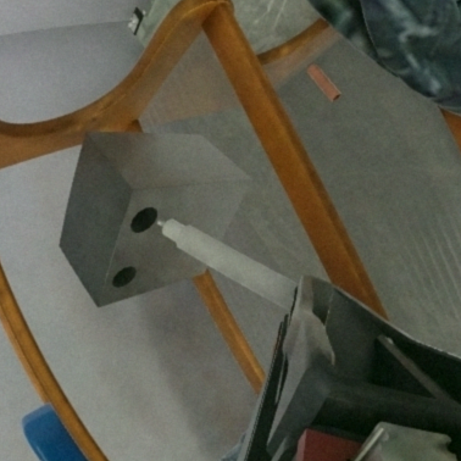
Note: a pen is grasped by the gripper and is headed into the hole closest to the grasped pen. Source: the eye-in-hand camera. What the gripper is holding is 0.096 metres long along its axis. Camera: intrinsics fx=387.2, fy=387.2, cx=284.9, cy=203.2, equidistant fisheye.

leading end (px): (158, 221)
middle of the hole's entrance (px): (144, 220)
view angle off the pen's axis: 56°
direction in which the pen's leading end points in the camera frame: [-0.86, -0.40, 0.32]
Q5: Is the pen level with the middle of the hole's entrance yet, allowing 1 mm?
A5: no
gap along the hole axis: 8.9 mm
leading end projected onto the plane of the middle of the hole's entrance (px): (146, 207)
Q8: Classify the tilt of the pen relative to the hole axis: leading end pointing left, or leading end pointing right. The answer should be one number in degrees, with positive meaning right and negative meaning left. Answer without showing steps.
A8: -15
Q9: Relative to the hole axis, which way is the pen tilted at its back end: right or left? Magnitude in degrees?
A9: 15° right
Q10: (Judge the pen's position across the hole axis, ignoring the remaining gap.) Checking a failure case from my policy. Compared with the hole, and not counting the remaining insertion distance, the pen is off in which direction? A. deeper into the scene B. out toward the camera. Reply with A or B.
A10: B
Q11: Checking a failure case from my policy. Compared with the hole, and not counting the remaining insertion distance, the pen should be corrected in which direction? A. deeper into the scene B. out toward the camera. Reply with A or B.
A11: A
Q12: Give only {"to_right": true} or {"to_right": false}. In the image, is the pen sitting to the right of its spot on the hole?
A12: {"to_right": true}
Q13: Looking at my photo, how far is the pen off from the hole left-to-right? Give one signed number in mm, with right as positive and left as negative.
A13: +4.3 mm
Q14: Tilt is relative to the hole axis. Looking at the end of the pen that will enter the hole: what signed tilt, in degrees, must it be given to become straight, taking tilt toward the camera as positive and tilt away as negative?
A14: 2°
